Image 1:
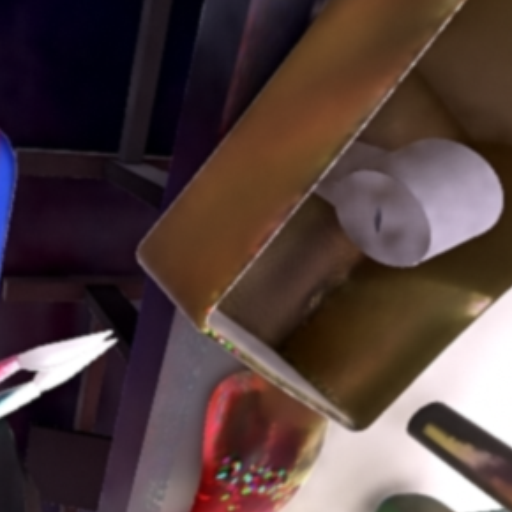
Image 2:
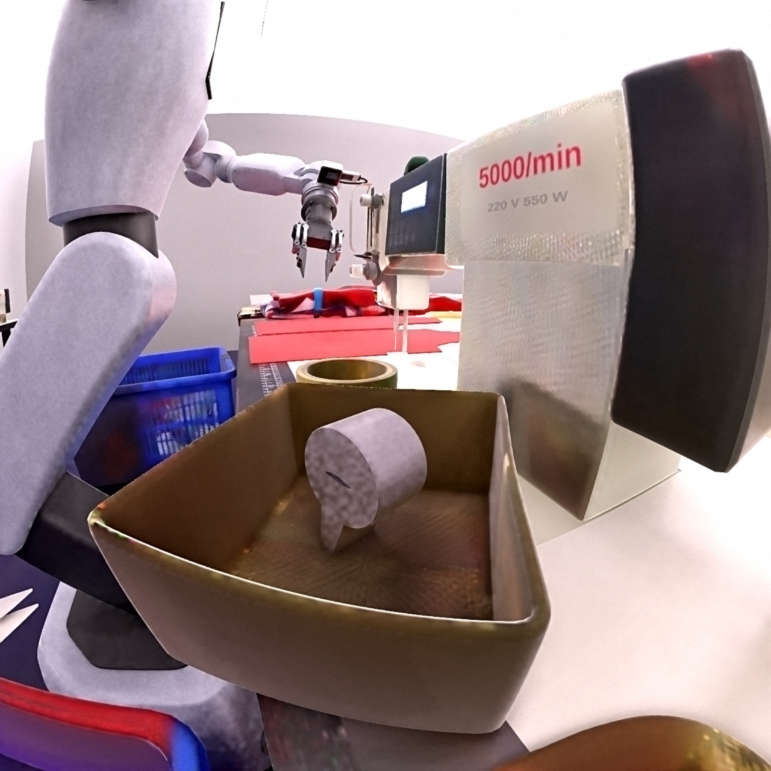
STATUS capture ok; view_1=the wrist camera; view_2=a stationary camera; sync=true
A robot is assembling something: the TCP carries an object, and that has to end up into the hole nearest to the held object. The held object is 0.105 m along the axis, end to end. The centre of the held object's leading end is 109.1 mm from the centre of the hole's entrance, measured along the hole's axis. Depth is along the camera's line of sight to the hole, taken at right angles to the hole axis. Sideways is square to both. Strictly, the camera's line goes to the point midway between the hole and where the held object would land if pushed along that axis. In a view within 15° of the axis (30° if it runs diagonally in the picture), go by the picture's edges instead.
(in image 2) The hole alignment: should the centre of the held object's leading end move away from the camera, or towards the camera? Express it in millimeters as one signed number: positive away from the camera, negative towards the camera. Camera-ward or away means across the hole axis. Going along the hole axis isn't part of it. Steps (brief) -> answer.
Image 2: leading end at (35, 596), hole at (337, 479)
Image 1: leading end at (114, 335), hole at (378, 219)
Let g be the gap along the axis, d the offset away from image 2's camera, and s the offset downward in image 2
s ≈ -2.5 mm
In image 2 it looks 91.7 mm out along the axis: 0.83 g + 0.56 d + 0.01 s = 91.7
In image 1 it looks -2.6 mm across the axis (down is positive): -1.0 d - 0.02 s = -2.6
Solving: g = 108.7 mm, d = 2.6 mm
So: -2.6
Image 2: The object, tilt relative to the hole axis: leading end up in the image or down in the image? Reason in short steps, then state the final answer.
Leading end at (35, 596)
10 mm back along its center line: (10, 612)
If it were straight, that would be at (7, 606)
The difference has a component of 6.8 px down in the image
At about 3.82 px/mm, that's 6.8 / 3.82 = 1.8 mm
Its tail end leans asin(1.8 / 10) = 10° that way, so its leading end points up in the image
So: Up
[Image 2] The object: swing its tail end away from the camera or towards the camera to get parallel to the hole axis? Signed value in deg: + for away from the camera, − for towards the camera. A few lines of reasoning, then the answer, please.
Leading end at (35, 596)
10 mm back along its center line: (10, 612)
If it were straight, that would be at (7, 606)
The difference has a component of 0.1 px towards the camera
At about 1.02 px/mm, that's 0.1 / 1.02 = 0.1 mm
Its tail end leans asin(0.1 / 10) = 1° that way, so its leading end points away from the camera
So: 1
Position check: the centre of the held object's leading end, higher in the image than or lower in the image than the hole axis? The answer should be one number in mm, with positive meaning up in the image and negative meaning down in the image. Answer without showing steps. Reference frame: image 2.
2.5
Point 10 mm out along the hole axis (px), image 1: (354, 230)
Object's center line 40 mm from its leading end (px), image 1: (19, 381)
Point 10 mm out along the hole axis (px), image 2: (316, 490)
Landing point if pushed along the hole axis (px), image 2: (331, 475)
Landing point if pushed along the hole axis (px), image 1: (378, 210)
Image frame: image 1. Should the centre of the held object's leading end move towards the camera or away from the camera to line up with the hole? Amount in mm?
Away, 2.5 mm
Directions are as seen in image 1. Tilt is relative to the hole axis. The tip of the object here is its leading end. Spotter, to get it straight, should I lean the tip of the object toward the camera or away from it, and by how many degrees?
Away from the camera, 10°
